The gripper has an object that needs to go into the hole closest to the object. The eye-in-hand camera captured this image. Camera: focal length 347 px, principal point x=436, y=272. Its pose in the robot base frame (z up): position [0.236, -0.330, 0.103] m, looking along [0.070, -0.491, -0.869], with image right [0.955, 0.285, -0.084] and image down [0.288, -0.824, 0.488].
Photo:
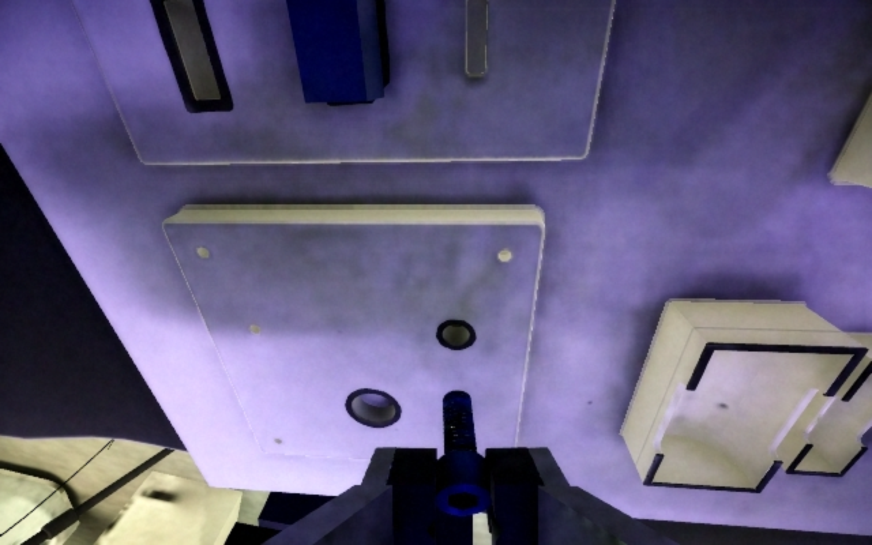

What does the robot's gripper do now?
Tilt the object's rear end 5° left, pivoting on its leading end. Shift the object 1 mm left and 9 mm to the near side. Then guide it straight in.
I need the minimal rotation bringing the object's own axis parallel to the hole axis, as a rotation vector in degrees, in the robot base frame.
[1, -4, 0]
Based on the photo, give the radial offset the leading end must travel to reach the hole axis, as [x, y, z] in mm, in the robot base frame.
[-3.5, 7.9, 0.0]
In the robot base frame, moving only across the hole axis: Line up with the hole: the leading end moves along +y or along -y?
+y
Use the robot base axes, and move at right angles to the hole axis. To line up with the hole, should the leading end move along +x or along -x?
-x
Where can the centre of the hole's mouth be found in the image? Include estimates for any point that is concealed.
x=455, y=335
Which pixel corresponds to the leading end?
x=456, y=398
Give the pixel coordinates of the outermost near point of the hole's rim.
x=456, y=324
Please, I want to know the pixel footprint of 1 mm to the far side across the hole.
2.4
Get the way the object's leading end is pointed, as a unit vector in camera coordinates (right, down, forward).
[0.00, -0.49, 0.87]
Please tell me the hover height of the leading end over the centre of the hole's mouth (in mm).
18
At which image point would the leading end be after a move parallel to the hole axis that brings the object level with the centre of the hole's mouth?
x=458, y=355
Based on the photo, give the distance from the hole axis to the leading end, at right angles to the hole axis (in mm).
9
